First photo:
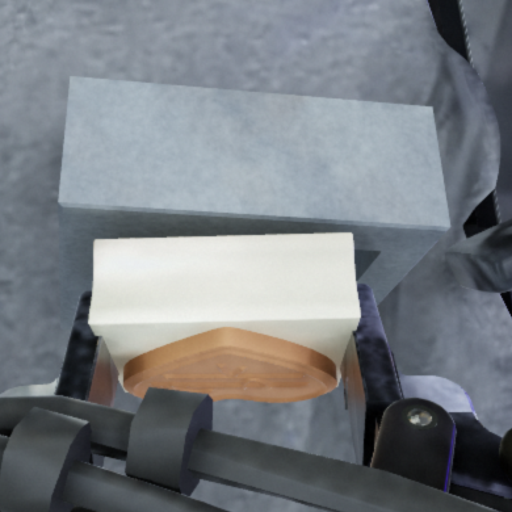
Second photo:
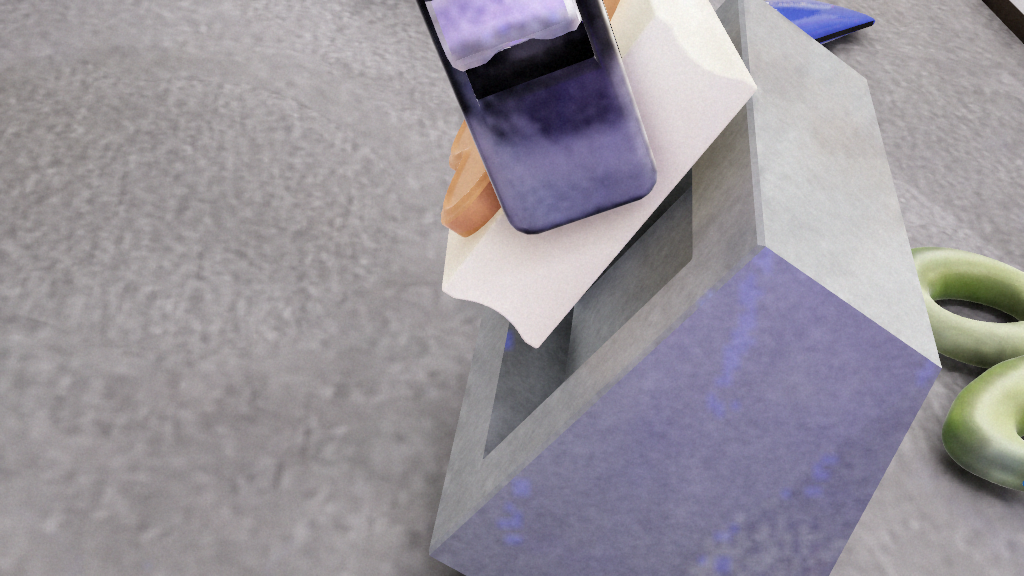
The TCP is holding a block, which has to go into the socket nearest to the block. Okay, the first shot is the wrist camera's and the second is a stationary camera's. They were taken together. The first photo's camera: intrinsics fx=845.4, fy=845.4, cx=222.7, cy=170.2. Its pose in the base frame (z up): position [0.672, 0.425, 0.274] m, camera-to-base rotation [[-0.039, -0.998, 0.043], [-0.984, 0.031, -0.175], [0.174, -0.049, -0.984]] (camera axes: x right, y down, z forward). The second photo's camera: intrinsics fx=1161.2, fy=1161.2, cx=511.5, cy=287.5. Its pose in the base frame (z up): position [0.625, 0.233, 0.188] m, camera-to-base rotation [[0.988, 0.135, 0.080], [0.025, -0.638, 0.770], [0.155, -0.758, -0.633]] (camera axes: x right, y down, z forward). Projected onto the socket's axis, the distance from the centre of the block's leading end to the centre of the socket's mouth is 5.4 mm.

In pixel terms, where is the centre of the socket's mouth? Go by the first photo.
(245,287)
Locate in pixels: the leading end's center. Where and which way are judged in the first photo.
(226,282)
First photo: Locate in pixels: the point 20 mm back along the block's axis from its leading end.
(228,371)
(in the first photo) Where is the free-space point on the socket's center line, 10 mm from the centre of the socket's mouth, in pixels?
(245,326)
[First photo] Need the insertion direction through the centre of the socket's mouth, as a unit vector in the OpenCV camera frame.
[-0.01, -0.88, 0.48]
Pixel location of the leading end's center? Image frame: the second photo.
(626,159)
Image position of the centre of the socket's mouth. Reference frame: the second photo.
(590,265)
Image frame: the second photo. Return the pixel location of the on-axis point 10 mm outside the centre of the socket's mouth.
(542,233)
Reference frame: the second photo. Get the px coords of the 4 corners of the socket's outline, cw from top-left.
(692,82), (692,259), (482,460), (519,269)
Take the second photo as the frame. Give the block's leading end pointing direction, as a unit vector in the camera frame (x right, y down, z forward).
[0.81, 0.51, 0.27]
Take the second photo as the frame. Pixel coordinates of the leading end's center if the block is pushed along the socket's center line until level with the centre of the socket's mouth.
(652,177)
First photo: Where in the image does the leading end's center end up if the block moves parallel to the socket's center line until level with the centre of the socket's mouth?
(226,260)
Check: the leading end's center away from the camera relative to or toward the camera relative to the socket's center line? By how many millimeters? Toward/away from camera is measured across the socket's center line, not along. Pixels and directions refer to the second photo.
Toward, 1 mm
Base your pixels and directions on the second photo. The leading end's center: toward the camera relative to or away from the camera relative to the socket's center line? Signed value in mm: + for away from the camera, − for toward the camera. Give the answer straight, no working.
-1
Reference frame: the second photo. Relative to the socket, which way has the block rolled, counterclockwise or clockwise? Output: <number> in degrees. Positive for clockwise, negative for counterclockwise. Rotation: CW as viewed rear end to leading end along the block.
-11
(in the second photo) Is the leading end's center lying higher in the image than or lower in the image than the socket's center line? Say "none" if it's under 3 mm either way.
Higher
